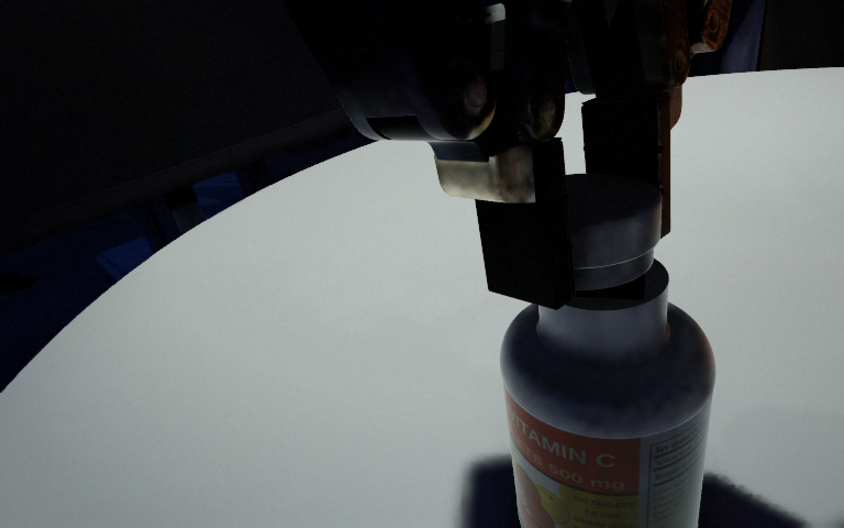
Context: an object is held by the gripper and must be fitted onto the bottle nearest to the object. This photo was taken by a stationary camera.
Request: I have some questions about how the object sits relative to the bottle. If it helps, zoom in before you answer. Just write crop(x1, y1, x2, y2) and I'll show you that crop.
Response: crop(430, 110, 730, 410)
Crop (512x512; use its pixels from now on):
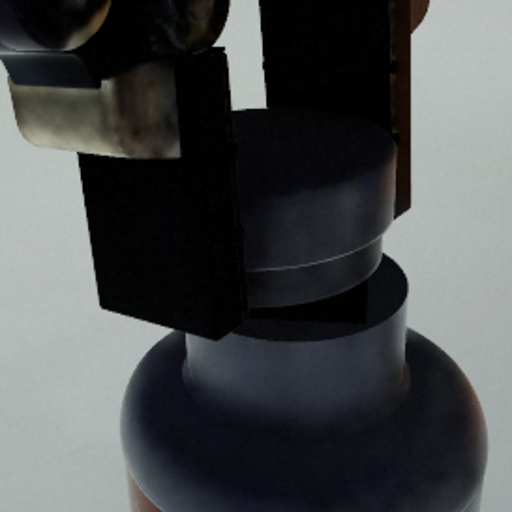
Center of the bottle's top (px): (291, 281)
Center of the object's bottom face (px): (253, 251)
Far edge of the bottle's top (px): (288, 231)
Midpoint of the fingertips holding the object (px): (264, 264)
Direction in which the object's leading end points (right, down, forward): [0.15, 0.90, 0.41]
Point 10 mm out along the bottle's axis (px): (290, 222)
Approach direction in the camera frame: [0.16, 0.87, 0.47]
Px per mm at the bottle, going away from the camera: 3.4
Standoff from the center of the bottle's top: 2.6 mm
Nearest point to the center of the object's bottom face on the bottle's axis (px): (291, 266)
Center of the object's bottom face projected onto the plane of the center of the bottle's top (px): (254, 265)
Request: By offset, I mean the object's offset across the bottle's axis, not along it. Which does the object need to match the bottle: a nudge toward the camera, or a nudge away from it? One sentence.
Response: It needs a nudge toward the camera.
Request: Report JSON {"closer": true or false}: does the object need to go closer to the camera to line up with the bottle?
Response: {"closer": true}
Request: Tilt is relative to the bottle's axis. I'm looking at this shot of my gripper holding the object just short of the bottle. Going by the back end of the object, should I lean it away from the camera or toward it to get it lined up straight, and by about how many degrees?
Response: Toward the camera, 3.4°
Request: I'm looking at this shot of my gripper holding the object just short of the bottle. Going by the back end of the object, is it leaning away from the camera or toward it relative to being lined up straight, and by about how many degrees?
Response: Away from the camera, 3.4°
